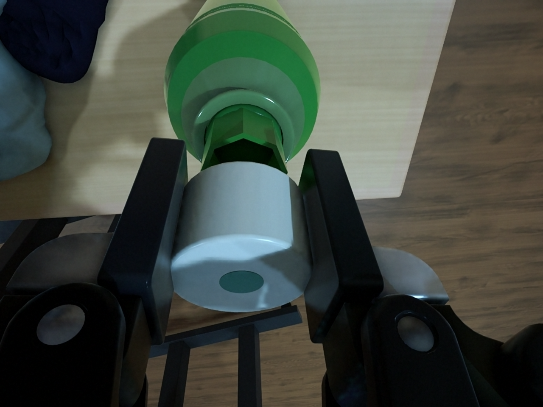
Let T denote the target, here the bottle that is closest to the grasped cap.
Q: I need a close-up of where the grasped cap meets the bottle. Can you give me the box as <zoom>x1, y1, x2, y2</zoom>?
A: <zoom>120, 40, 400, 320</zoom>
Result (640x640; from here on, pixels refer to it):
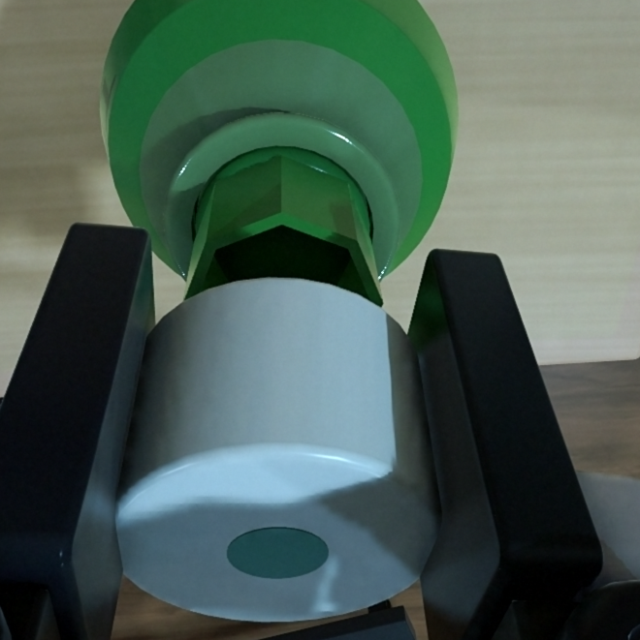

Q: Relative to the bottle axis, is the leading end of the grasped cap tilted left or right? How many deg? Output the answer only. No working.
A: Right, 1°

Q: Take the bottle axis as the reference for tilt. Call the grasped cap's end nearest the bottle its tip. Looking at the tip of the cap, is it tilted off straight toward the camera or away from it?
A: Toward

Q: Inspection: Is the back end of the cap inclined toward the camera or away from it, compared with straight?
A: The back end is inclined 9° away from the camera.

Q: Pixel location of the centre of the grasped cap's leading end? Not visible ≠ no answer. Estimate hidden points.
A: [280, 380]

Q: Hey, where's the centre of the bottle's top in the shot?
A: [283, 304]

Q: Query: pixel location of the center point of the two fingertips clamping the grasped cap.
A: [285, 314]

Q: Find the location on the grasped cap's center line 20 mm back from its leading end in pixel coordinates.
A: [278, 547]

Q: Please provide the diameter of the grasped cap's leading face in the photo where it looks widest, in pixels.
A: 281 px

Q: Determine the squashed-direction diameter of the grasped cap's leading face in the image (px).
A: 189 px

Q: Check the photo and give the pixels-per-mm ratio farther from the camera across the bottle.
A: 6.8

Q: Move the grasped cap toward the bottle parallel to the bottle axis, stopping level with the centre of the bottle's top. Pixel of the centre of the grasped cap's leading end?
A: [280, 304]
